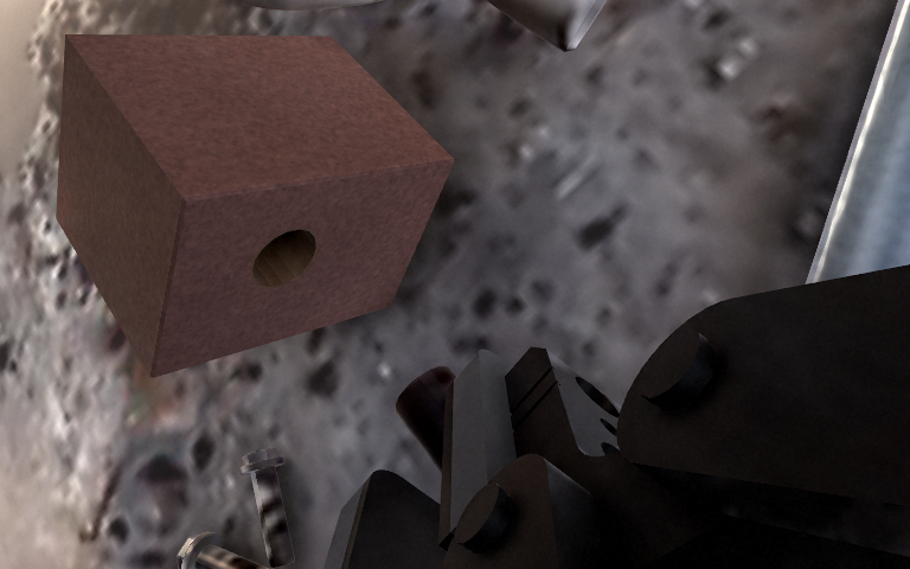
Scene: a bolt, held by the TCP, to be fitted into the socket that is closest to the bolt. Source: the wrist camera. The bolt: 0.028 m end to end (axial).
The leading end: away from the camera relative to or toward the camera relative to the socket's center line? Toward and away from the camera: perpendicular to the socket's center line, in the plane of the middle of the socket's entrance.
away
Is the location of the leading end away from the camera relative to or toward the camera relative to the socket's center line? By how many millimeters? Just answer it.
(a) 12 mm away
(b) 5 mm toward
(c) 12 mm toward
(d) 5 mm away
d
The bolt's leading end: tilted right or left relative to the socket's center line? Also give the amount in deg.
1° right
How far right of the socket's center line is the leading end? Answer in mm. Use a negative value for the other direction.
4
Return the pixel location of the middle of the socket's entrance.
(285, 258)
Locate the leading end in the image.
(421, 388)
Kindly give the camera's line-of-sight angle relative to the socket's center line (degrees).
55
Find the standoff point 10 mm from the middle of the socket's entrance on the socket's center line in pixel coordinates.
(318, 302)
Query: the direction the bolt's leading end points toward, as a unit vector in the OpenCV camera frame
[-0.59, -0.69, 0.42]
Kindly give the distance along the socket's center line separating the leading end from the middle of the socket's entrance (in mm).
29
